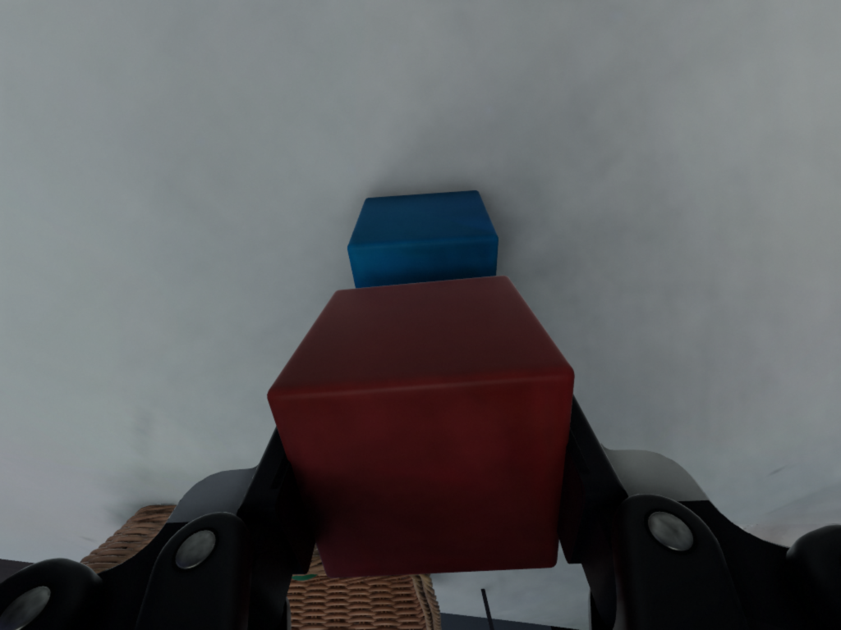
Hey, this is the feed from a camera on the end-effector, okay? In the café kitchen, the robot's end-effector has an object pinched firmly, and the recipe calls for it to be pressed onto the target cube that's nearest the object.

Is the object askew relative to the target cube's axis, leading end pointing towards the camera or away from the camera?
away
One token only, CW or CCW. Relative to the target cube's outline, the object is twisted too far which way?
CCW
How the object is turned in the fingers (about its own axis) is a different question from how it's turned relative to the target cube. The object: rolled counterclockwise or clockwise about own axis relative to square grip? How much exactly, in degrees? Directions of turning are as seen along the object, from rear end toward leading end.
counterclockwise, 1°
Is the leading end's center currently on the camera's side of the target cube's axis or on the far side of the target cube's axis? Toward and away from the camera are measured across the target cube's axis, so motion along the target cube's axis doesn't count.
far side
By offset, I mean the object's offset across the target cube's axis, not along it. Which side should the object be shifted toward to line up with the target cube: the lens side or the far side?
the lens side
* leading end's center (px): (427, 356)
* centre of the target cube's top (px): (426, 304)
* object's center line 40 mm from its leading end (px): (429, 455)
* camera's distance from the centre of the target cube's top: 12.8 cm
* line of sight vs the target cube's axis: 35°
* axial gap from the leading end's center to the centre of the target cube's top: 24.9 mm
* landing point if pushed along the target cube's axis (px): (426, 309)
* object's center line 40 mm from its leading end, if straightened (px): (431, 481)
